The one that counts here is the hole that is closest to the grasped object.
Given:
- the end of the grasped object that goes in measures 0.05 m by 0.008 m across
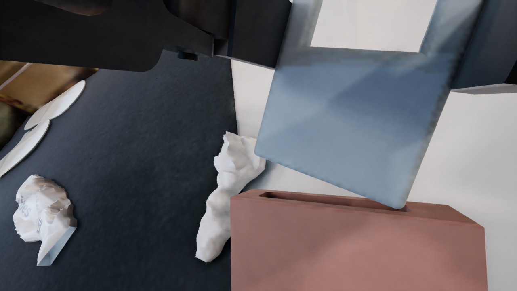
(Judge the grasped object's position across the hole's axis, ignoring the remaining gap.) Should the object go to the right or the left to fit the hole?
It should go to the right.
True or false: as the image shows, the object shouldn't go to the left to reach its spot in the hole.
True
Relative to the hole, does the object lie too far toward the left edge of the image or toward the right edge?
It lies too far toward the left edge.
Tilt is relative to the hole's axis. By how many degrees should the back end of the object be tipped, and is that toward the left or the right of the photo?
18°, toward the left.
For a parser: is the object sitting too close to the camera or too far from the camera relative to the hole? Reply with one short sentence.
It is too close to the camera.
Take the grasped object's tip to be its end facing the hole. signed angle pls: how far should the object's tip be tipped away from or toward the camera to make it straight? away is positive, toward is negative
-5°
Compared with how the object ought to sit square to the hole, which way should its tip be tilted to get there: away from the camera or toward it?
Toward it
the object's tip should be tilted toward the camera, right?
yes
